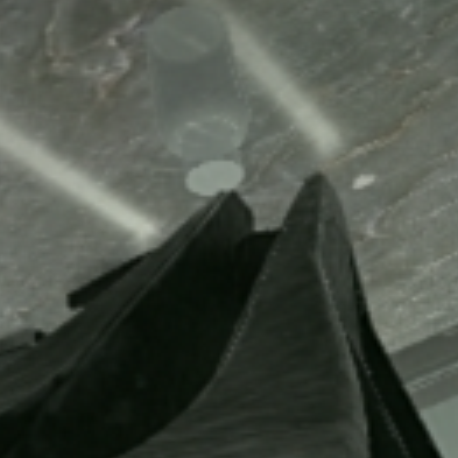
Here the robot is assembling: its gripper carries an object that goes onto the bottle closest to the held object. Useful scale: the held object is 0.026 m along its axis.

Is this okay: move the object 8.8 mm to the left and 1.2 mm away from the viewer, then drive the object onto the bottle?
Not yet. Swing the object's rear end 9.8 degrees to the right and 7.4 degrees toward the viewer, pivoting on its leading end. Then make that move, and guide it straight on.

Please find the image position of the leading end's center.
(276, 244)

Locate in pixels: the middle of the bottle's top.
(214, 178)

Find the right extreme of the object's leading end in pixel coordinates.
(317, 242)

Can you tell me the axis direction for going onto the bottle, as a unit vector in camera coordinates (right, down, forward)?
[-0.21, -0.79, 0.58]

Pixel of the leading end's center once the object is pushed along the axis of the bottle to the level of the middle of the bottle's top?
(256, 165)
